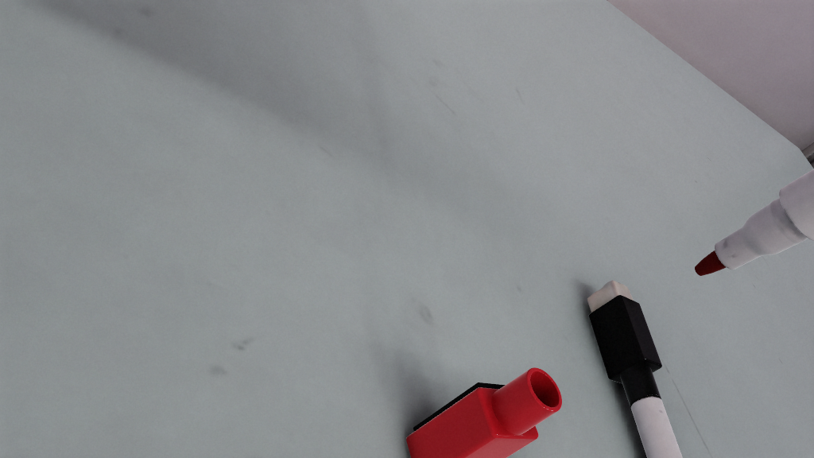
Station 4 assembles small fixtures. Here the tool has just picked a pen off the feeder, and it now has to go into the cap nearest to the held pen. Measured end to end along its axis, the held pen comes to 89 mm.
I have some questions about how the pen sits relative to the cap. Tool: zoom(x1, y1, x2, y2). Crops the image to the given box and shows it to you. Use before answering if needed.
zoom(414, 58, 814, 458)
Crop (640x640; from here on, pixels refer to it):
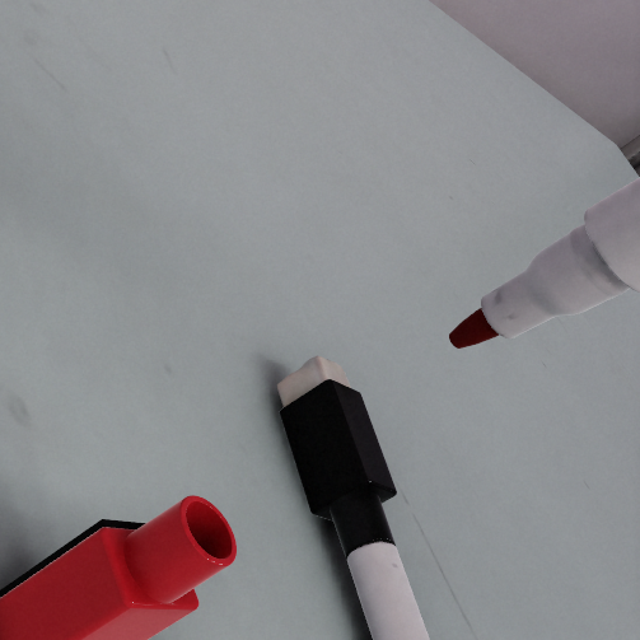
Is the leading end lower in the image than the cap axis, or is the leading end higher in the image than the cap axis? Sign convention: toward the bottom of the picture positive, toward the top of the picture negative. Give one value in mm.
-2
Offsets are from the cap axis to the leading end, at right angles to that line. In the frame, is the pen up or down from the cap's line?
It's up from the line in the frame.
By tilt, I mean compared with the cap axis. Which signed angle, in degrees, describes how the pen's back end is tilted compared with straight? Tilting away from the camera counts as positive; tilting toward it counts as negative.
-8°
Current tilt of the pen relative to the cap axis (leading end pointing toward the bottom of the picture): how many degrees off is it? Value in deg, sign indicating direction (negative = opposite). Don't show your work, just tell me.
-4
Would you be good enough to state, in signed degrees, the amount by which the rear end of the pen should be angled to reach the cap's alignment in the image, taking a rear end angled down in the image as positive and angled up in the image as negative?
-4°
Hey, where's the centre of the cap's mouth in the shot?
x=209, y=529
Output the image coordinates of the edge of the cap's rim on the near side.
x=195, y=539
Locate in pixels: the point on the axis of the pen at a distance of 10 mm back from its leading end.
x=539, y=293
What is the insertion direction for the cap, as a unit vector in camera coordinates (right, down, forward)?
[-0.61, 0.58, 0.54]
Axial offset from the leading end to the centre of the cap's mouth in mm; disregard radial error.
37 mm
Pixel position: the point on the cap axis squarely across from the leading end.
x=468, y=359
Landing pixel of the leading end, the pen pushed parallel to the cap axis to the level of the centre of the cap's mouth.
x=197, y=514
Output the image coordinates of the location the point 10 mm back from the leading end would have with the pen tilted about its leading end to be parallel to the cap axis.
x=538, y=284
